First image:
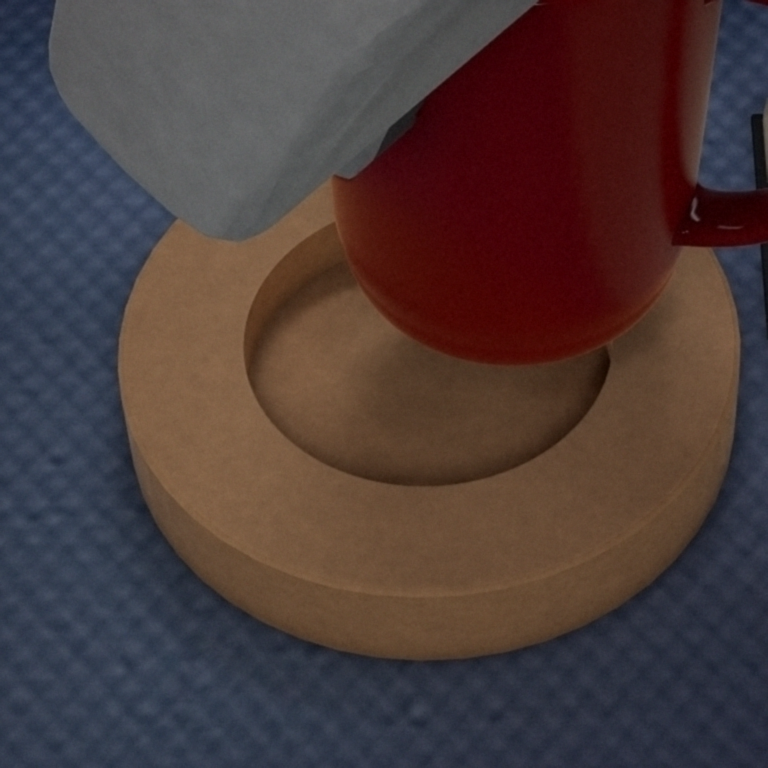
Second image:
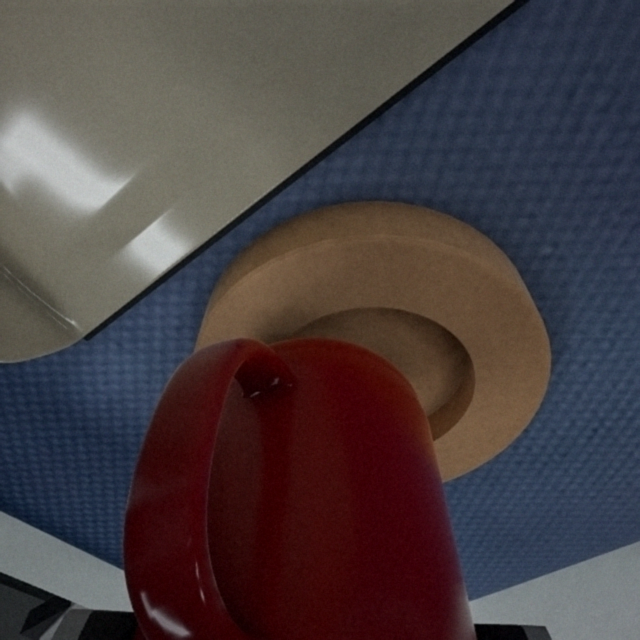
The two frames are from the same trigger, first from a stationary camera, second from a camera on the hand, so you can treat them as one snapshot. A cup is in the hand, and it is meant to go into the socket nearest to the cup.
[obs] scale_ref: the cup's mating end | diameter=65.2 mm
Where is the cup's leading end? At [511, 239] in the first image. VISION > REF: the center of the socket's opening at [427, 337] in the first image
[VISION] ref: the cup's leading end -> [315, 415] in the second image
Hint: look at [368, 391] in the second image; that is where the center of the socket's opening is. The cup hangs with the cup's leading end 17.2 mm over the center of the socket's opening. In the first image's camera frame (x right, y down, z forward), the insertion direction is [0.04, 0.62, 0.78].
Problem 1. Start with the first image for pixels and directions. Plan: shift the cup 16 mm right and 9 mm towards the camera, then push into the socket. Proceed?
No. That move goes the wrong way. Shift the cup 16 mm left and 9 mm towards the camera. Then push it straight in.
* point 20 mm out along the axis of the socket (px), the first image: [424, 268]
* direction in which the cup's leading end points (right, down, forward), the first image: [0.02, 0.61, 0.79]
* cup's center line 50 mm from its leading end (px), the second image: [309, 576]
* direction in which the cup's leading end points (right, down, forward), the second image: [0.02, -0.59, 0.81]
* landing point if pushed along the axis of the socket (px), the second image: [317, 376]
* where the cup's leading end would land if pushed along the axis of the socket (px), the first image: [512, 299]
